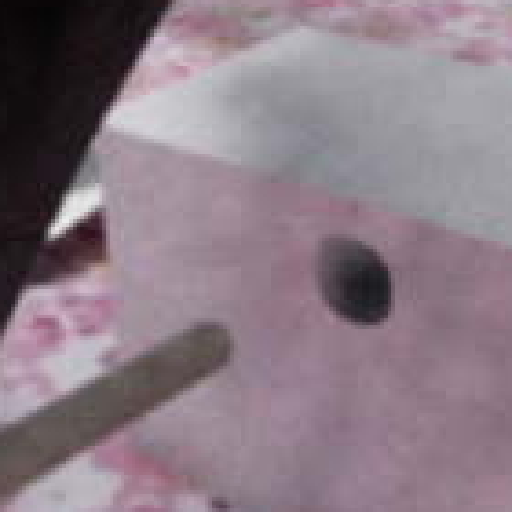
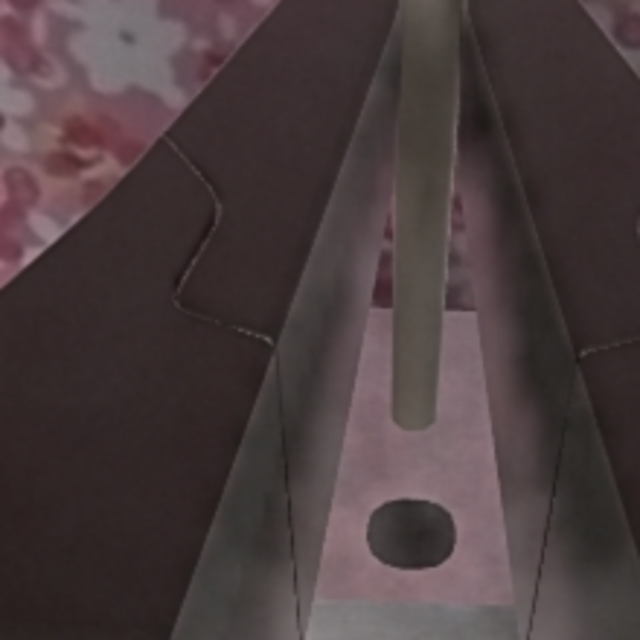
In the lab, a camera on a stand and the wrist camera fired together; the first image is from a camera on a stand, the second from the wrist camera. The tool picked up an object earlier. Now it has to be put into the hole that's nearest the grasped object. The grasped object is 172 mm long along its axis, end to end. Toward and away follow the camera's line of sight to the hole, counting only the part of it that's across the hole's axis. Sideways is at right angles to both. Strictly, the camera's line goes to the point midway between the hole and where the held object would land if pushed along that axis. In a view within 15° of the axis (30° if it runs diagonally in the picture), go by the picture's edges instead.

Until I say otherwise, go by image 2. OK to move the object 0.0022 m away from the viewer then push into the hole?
Yes. It's already straight, so go ahead.
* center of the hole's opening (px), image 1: [352, 280]
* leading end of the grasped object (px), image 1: [218, 340]
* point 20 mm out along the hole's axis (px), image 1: [209, 365]
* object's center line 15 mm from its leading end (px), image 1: [96, 410]
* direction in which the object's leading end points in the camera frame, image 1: [0.74, -0.39, 0.55]
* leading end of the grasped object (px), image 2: [413, 417]
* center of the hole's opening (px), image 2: [411, 533]
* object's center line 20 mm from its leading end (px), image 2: [420, 255]
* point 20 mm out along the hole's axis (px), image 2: [417, 392]
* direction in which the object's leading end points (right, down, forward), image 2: [-0.02, 0.82, 0.57]
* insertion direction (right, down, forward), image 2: [-0.02, 0.82, 0.57]
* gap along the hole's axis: 0.0190 m
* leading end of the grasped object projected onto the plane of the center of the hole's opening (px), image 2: [408, 550]
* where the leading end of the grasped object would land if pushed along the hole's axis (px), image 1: [354, 261]
